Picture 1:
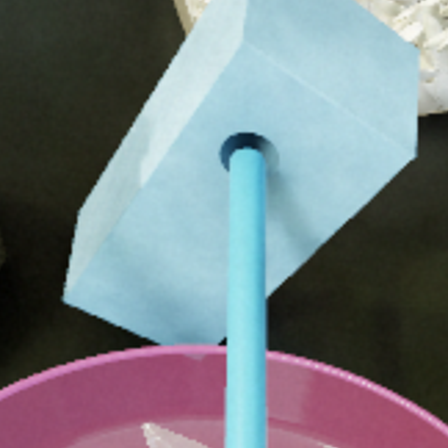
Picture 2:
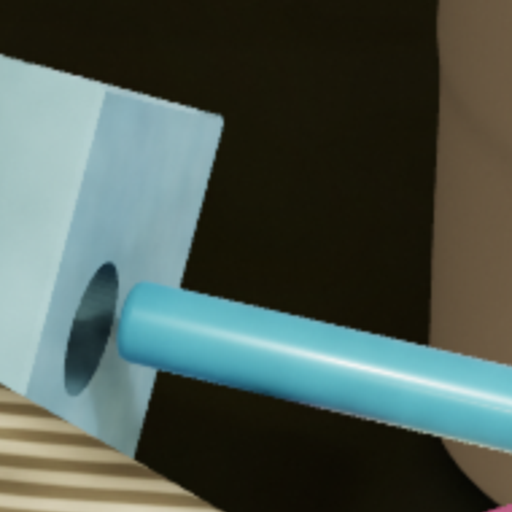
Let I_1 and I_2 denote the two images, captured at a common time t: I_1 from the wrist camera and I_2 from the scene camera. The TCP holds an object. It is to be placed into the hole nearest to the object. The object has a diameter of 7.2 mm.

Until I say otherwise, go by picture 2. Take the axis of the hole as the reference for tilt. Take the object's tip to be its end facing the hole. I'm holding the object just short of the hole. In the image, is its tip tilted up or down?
Down
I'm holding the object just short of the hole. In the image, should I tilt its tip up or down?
Up
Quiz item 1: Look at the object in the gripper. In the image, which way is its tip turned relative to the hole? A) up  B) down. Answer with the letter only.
B
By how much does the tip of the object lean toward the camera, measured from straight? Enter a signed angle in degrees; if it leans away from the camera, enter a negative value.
4.1°
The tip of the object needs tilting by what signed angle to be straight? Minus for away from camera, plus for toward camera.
-4.1°
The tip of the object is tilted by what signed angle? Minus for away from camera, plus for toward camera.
+4.1°
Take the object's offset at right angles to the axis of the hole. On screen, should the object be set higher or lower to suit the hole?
lower
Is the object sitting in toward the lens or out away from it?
in
